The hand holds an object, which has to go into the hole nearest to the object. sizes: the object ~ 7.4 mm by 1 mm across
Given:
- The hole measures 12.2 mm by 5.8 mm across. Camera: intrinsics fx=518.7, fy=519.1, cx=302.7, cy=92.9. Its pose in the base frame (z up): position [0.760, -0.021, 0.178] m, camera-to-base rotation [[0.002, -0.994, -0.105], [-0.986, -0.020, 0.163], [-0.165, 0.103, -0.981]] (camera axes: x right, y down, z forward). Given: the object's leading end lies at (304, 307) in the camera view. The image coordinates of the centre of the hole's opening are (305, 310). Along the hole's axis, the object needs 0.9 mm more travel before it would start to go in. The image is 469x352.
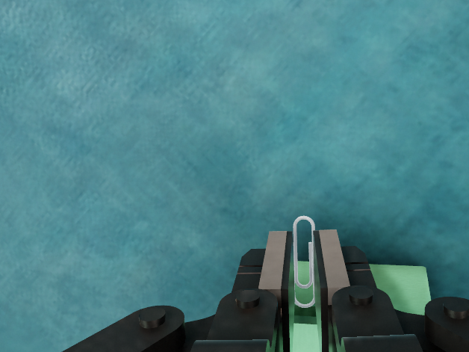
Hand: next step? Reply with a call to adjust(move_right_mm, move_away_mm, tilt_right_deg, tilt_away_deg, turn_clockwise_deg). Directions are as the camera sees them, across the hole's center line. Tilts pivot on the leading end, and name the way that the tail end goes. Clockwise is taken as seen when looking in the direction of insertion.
adjust(0.2, -0.2, 0, 1, 2)

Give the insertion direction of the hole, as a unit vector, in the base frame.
[-1.00, -0.03, 0.00]

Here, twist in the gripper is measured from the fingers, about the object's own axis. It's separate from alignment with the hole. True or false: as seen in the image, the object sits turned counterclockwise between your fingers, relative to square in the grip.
False

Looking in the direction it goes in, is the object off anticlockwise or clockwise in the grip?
clockwise

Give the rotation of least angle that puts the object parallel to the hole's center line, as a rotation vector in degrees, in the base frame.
[0, 1, 0]

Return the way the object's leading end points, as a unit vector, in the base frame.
[-1.00, -0.03, -0.01]

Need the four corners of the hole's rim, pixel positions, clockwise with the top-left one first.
(286, 304), (327, 306), (324, 317), (283, 314)

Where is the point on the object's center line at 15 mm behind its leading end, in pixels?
(303, 258)

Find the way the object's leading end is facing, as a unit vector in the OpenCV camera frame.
[0.03, 0.99, 0.11]

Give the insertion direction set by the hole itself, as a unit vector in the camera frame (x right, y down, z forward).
[0.03, 0.99, 0.10]

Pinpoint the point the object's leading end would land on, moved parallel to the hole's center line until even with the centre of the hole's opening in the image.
(304, 310)
